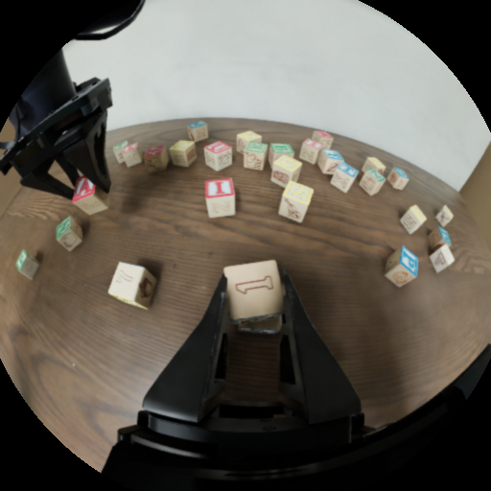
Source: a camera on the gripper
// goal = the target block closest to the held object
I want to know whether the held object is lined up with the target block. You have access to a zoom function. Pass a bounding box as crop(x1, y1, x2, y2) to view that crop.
crop(180, 250, 280, 350)
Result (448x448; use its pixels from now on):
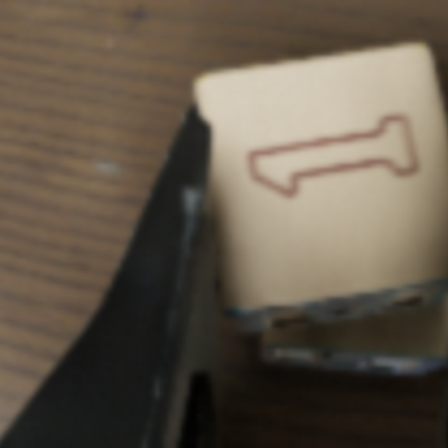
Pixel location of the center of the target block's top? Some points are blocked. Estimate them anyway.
(366, 261)
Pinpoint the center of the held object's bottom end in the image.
(327, 223)
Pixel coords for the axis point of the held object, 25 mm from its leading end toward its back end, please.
(332, 182)
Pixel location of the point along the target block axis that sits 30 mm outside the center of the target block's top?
(393, 211)
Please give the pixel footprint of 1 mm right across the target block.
6.3
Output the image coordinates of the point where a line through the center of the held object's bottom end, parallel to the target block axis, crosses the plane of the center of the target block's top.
(324, 233)
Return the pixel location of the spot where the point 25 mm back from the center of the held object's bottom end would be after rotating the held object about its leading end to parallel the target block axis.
(341, 172)
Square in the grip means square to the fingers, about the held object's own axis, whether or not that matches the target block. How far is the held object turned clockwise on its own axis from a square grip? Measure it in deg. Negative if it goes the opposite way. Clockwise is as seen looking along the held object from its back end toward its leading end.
-10
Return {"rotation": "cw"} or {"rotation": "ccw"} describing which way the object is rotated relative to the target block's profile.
{"rotation": "ccw"}
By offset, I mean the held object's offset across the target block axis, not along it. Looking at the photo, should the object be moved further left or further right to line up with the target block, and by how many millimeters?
Further right, 7 mm
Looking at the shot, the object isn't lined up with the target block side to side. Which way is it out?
Left
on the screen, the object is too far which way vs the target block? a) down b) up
b
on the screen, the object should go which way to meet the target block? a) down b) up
a
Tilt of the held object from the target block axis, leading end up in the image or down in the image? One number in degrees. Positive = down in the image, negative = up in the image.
-3
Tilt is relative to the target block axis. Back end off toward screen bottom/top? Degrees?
Toward screen bottom, 3°
